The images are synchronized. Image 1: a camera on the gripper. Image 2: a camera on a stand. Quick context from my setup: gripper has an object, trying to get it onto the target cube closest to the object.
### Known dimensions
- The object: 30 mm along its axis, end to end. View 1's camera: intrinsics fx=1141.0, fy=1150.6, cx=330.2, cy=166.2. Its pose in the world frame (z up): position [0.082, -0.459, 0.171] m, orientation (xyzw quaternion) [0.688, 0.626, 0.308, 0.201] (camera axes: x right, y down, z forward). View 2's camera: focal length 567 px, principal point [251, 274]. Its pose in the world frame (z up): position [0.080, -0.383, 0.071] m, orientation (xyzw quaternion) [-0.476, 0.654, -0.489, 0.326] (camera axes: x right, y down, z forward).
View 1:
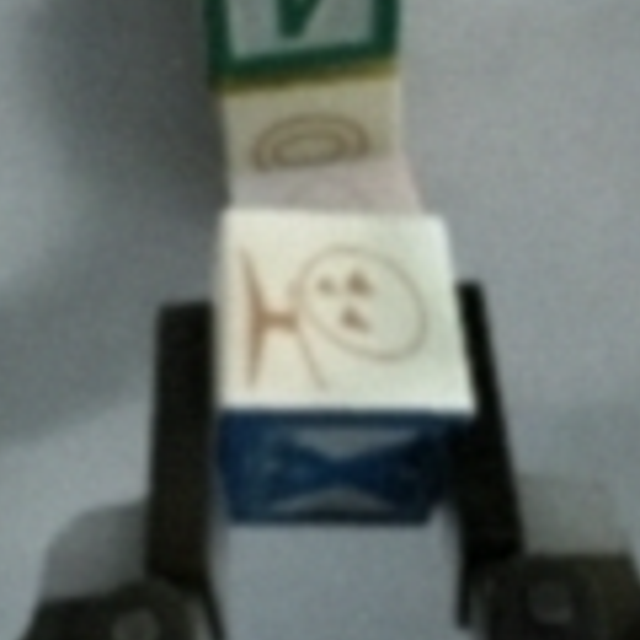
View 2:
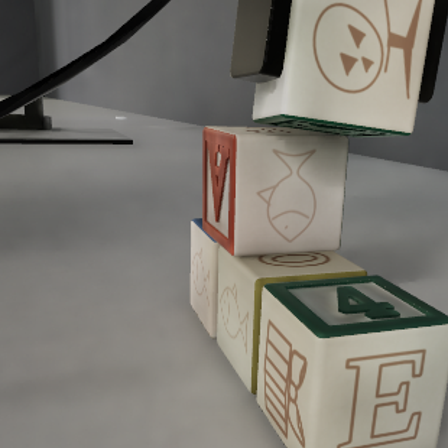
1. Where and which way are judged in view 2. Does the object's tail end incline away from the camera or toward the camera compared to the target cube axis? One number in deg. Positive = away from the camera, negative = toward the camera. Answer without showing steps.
7

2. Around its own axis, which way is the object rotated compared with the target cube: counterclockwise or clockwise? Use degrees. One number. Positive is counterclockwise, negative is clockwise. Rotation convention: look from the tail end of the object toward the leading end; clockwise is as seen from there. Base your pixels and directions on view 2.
-8

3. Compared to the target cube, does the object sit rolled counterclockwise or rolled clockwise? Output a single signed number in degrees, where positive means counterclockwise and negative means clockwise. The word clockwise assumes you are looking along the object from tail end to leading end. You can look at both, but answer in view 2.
-8

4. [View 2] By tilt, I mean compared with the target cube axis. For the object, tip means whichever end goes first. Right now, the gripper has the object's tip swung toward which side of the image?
Left

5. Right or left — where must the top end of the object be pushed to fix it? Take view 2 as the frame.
It must be pushed to the left.

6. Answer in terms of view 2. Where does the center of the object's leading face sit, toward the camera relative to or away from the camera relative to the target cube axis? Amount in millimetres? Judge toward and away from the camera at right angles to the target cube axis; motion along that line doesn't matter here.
Away, 2 mm

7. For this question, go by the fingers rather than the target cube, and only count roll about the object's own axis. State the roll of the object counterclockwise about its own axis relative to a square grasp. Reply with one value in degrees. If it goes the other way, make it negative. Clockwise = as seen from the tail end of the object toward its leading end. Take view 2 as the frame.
-9
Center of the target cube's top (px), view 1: [311, 124]
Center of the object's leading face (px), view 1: [320, 276]
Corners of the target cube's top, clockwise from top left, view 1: [215, 97], [402, 73], [401, 148], [224, 173]
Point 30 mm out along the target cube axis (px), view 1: [345, 258]
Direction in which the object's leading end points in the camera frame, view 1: [-0.06, -0.73, 0.68]
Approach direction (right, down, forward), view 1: [-0.17, -0.66, 0.73]
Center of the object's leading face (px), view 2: [325, 129]
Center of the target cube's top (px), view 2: [301, 264]
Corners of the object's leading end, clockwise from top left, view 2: [250, 122], [280, 116], [414, 136], [360, 138]
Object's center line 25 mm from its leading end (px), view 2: [342, 15]
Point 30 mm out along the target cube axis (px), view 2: [309, 140]
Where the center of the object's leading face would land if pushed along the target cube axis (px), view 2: [315, 263]
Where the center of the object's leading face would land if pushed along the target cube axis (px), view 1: [287, 128]

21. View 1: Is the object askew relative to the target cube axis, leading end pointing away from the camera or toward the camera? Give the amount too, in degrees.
Toward, 4°

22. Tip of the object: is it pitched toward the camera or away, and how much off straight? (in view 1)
Toward, 4°
